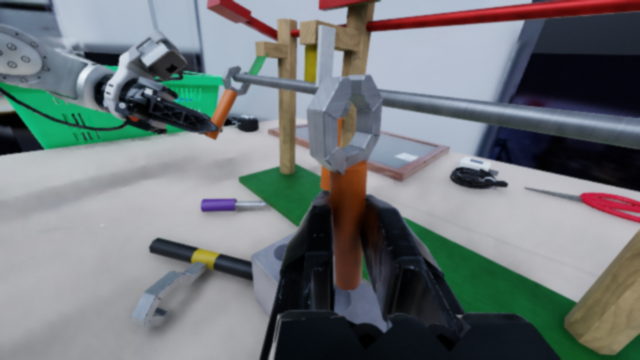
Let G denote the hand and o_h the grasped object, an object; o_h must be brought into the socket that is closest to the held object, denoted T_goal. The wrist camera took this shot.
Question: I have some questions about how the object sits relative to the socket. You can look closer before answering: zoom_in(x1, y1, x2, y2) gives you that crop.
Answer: zoom_in(230, 180, 410, 360)
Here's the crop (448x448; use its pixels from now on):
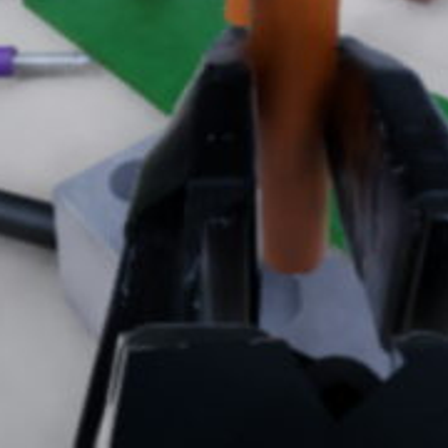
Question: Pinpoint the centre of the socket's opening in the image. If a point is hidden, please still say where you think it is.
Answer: (262, 292)
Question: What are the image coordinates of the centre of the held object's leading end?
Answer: (291, 245)
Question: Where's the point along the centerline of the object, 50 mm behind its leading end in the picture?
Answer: (292, 52)
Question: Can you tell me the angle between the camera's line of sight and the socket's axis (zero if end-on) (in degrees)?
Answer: 37 degrees
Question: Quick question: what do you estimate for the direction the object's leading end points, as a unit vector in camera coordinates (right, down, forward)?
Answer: [0.05, 0.89, 0.45]
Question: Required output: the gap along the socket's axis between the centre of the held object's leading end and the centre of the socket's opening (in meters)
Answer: 0.0165 m
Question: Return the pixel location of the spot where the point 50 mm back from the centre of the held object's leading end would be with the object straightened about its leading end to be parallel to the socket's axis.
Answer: (323, 50)
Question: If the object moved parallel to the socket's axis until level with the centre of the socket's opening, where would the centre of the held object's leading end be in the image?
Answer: (283, 295)
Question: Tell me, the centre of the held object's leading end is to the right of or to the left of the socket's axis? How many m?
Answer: right, 0.0048 m
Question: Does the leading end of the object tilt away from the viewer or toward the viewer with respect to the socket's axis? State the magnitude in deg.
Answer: away, 2 degrees
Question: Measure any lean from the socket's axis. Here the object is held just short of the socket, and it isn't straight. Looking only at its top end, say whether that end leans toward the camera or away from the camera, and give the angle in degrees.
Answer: Toward the camera, 2°
